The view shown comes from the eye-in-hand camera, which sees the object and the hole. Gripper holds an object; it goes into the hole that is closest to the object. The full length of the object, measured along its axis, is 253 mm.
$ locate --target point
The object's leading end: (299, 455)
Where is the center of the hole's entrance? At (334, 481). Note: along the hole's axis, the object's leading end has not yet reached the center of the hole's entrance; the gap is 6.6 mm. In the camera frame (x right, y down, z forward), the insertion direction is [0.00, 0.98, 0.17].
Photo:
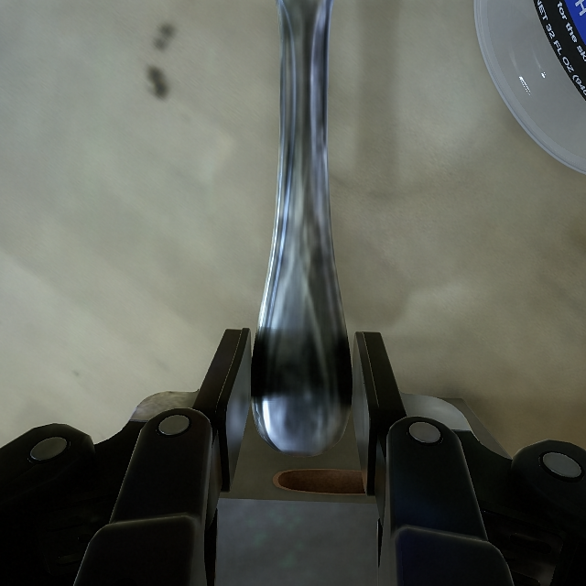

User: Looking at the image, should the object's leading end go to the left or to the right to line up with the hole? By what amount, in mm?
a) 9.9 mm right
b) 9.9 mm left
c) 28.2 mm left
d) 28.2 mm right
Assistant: a
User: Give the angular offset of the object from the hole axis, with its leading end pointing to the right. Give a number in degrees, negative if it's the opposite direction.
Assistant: -1
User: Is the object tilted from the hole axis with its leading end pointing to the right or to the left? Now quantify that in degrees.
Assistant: Left, 1°
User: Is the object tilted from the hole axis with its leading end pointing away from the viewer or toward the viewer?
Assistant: Toward
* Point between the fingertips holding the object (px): (301, 361)
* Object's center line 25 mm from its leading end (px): (301, 370)
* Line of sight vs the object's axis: 61°
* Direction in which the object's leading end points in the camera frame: [-0.01, 0.99, 0.13]
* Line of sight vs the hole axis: 56°
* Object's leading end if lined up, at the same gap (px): (335, 459)
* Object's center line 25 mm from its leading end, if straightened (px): (300, 372)
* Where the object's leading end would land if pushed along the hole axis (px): (299, 477)
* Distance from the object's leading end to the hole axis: 10.0 mm
